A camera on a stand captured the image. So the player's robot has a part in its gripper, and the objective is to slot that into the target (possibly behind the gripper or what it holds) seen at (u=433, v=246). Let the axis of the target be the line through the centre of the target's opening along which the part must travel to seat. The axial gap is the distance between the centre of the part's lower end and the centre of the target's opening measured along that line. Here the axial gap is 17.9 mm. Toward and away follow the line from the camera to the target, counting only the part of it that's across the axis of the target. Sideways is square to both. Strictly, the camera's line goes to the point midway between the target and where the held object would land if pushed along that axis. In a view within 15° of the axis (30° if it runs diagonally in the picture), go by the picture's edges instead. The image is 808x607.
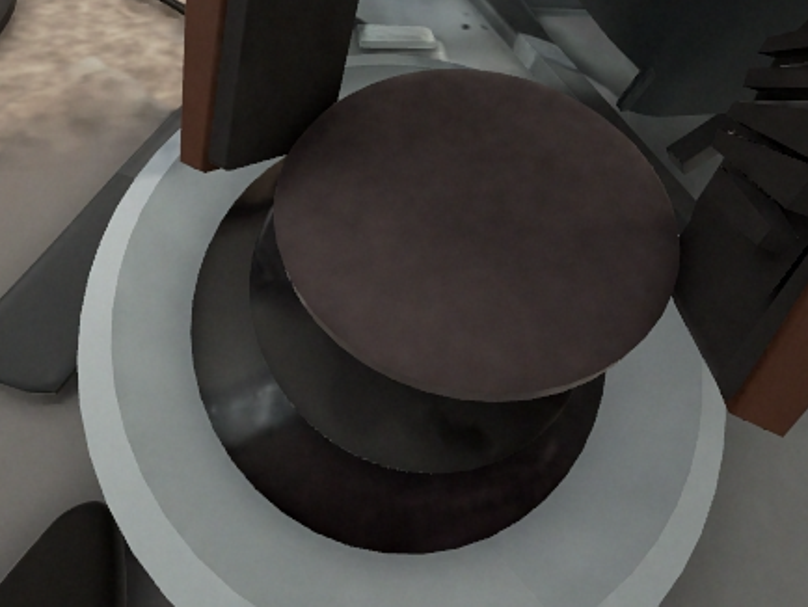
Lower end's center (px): (469, 198)
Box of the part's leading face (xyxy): [279, 86, 666, 402]
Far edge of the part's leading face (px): (519, 95)
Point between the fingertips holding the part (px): (453, 225)
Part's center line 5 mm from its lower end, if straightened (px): (479, 179)
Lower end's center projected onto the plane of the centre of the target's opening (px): (442, 249)
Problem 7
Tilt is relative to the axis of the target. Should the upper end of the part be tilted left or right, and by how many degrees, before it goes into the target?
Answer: Right, 10 degrees
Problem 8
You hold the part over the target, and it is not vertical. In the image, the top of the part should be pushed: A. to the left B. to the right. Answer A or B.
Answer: B
